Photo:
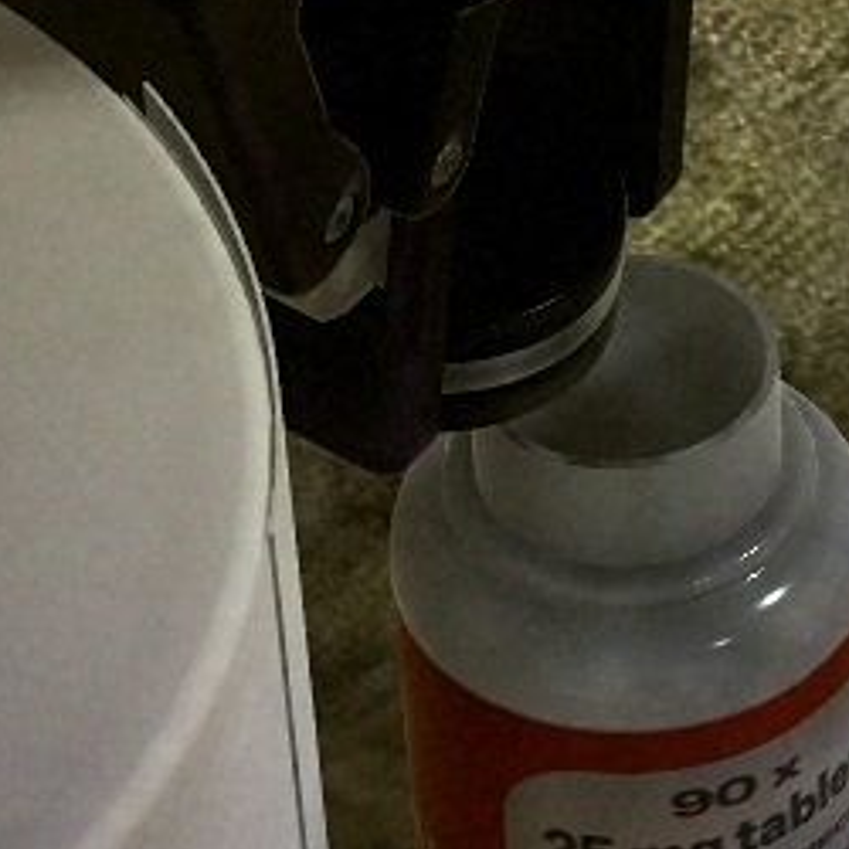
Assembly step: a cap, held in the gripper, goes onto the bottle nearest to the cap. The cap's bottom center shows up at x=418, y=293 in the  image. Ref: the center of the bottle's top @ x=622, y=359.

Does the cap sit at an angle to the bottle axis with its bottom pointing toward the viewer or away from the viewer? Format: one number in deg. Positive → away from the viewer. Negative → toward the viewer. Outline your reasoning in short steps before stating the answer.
Bottom at x=418, y=293
10 mm back along its center line: x=423, y=221
If it were straight, that would be at x=412, y=219
The difference has a component of 1.9 px toward the viewer
At about 6.83 px/mm, that's 1.9 / 6.83 = 0.3 mm
Its upper end leans asin(0.3 / 10) = 2° that way, so its bottom points away from the viewer
Answer: 2
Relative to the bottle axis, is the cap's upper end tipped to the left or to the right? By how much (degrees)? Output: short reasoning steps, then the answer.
Bottom at x=418, y=293
10 mm back along its center line: x=423, y=221
If it were straight, that would be at x=412, y=219
The difference has a component of 11.2 px to the right
At about 10.13 px/mm, that's 11.2 / 10.13 = 1.1 mm
Its upper end leans asin(1.1 / 10) = 6° that way, so its bottom points to the left
Answer: 6 degrees right
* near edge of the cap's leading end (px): x=426, y=437
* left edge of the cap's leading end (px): x=218, y=292
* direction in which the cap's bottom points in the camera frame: [-0.06, 0.72, 0.69]
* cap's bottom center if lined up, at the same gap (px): x=617, y=278
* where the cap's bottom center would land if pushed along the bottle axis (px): x=426, y=373
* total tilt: 7 degrees
